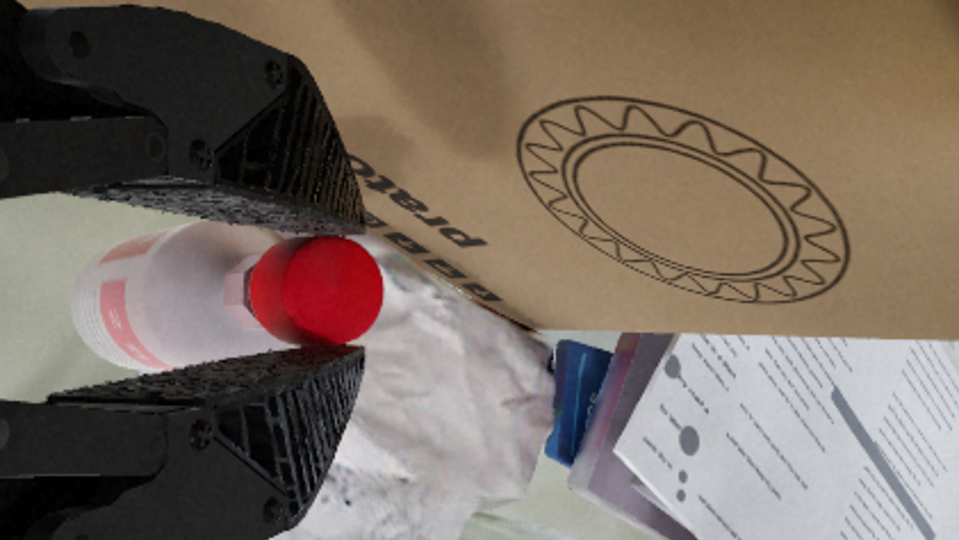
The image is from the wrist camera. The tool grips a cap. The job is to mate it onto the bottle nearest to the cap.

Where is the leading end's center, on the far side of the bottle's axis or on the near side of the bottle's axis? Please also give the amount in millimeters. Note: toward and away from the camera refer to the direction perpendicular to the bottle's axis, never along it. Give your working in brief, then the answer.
Leading end at [301, 291], bottle at [282, 290]
Gap along the axis ≈ 17.1 mm
Pushed straight on, it lands at [268, 293]
Its miss has a component of 13.9 px to the near side
Scale that way ≈ 4.28 px/mm
Offset = 13.9 / 4.28 = 3.2 mm
Final answer: Near side, 3.2 mm

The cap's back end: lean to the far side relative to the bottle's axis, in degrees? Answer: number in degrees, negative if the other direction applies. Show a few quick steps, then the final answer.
Leading end at [301, 291]
10 mm back along its center line: [324, 290]
If it were straight, that would be at [321, 289]
The difference has a component of 2.9 px to the far side
At about 4.55 px/mm, that's 2.9 / 4.55 = 0.6 mm
Its back end leans asin(0.6 / 10) = 3° that way, so its leading end points to the near side
Final answer: 3

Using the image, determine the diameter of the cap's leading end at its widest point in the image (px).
108 px

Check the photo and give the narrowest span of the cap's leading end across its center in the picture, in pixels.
103 px

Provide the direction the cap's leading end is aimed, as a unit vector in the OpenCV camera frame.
[-0.77, 0.01, 0.63]

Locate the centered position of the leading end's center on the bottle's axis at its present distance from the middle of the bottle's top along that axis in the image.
[315, 288]
